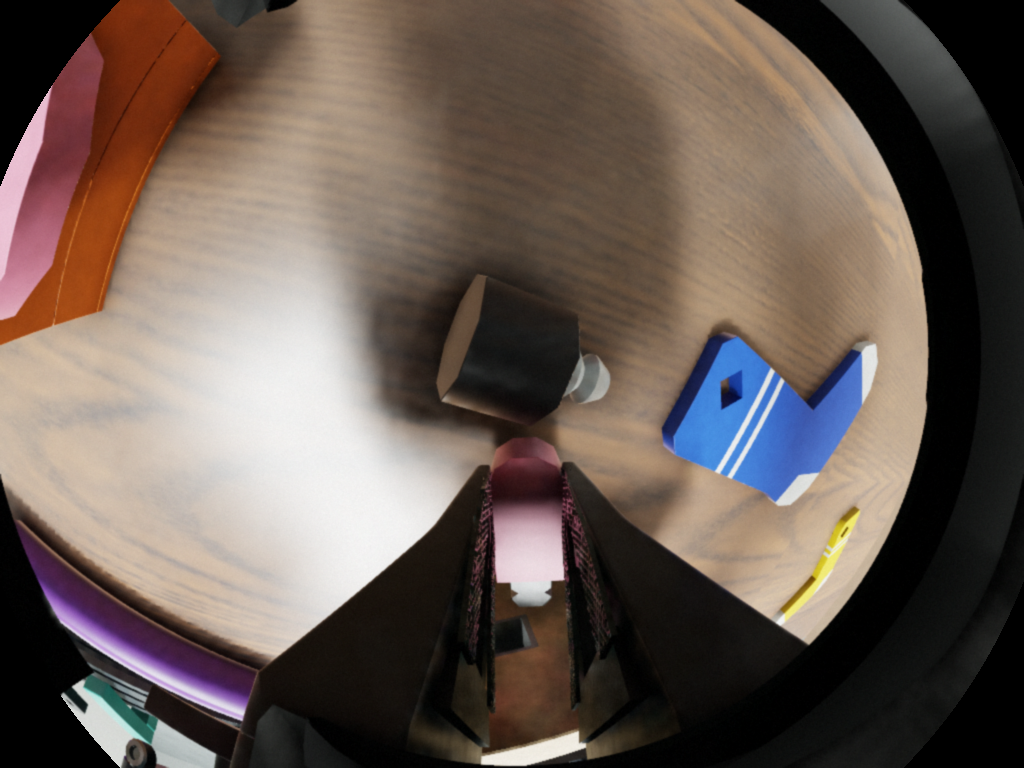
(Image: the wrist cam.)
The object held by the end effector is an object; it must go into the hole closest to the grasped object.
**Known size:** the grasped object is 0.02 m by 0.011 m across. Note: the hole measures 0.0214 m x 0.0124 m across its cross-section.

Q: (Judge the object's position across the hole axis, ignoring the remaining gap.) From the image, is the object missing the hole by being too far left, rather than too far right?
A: No

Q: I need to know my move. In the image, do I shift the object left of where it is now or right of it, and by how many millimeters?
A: Left of it, 13 mm

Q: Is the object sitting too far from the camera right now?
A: Yes

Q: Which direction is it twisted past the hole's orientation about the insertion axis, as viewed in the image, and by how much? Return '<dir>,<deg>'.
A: clockwise,16

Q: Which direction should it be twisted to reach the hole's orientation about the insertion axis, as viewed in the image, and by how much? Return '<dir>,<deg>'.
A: counterclockwise,16

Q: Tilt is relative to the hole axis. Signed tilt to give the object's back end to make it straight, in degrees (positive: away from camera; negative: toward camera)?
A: -2°

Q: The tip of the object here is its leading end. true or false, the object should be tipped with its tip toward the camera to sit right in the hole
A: false
